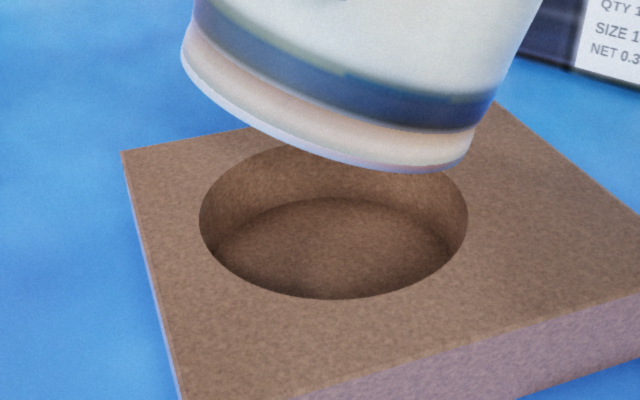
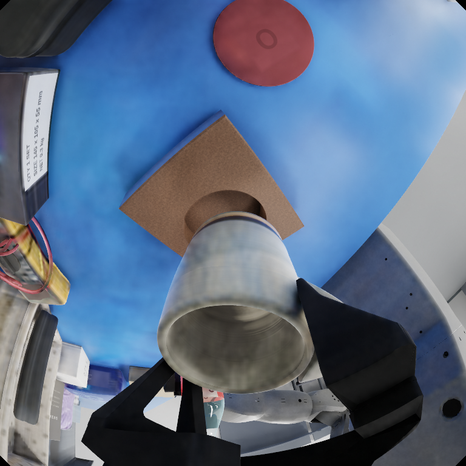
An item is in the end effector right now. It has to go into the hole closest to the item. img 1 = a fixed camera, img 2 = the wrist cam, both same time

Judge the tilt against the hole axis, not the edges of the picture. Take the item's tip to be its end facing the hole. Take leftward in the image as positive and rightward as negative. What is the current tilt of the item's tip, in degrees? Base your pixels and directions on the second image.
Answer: -8°
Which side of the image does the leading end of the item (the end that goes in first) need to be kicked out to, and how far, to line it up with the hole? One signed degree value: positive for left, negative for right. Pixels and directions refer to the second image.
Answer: 8°
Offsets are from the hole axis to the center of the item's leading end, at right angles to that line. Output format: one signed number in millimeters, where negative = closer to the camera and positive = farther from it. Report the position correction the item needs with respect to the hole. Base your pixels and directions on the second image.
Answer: -1.0
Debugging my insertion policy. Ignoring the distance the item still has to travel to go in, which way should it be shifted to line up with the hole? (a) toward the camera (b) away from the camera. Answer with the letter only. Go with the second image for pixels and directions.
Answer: a
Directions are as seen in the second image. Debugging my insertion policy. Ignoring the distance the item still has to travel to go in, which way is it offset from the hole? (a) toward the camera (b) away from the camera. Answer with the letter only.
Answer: b
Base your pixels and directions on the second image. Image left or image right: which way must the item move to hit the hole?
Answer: Image left
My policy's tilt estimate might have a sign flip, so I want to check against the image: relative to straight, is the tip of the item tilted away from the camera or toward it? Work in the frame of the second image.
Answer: The tip is tilted away from the camera.
